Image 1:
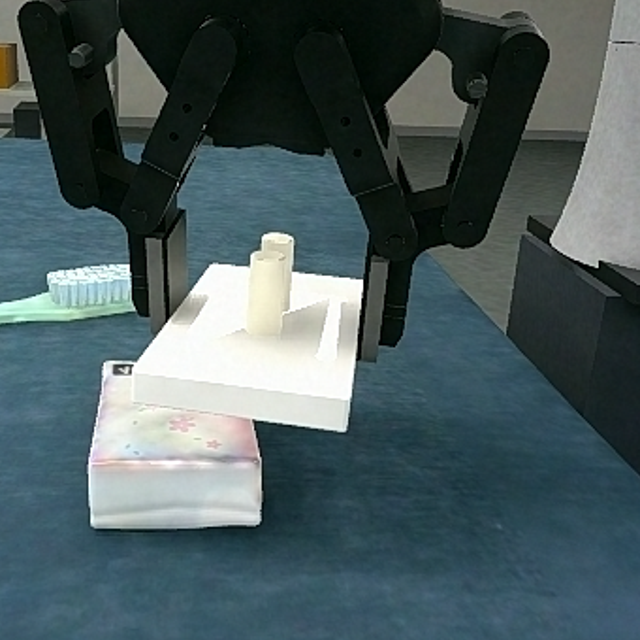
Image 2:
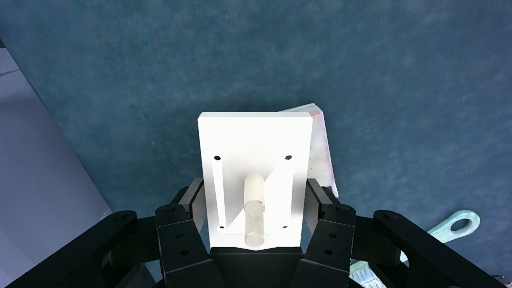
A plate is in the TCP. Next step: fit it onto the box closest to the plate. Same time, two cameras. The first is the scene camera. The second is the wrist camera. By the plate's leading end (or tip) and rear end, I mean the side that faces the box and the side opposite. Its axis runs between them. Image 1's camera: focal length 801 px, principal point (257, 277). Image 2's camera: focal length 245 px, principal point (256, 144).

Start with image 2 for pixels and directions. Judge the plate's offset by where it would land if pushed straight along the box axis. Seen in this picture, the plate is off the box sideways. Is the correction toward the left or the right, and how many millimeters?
Toward the right, 30 mm
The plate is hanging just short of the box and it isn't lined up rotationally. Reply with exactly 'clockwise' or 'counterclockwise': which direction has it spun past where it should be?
clockwise
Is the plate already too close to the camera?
Yes
